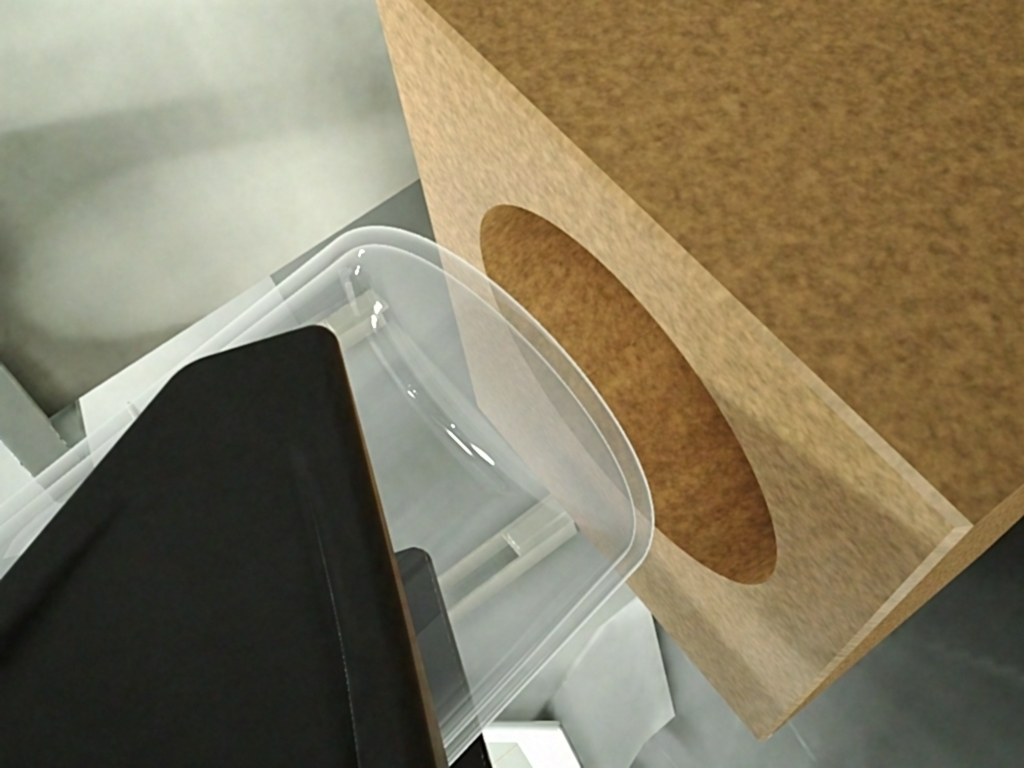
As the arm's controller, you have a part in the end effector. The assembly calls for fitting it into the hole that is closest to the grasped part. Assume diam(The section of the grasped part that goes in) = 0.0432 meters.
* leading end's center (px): (505, 386)
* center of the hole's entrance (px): (614, 400)
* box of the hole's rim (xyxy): [479, 204, 776, 583]
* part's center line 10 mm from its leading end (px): (432, 452)
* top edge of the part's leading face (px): (365, 234)
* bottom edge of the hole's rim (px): (748, 584)
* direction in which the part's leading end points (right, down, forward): [0.70, -0.64, 0.32]
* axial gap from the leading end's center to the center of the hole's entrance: 7 mm
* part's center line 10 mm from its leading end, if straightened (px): (423, 444)
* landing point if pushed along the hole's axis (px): (560, 347)

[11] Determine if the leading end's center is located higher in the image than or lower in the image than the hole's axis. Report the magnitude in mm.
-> 7 mm higher

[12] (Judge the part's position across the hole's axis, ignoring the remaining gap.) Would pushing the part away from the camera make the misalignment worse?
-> Yes

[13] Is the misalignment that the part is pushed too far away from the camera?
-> Yes

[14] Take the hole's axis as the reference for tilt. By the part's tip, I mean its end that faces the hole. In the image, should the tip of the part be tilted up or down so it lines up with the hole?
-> down

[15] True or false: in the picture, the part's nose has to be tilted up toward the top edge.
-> False

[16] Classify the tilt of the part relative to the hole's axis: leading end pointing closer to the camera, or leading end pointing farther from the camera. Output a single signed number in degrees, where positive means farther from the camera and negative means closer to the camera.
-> 5.8

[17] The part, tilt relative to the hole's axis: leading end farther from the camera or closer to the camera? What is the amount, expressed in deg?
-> 5.8 degrees farther
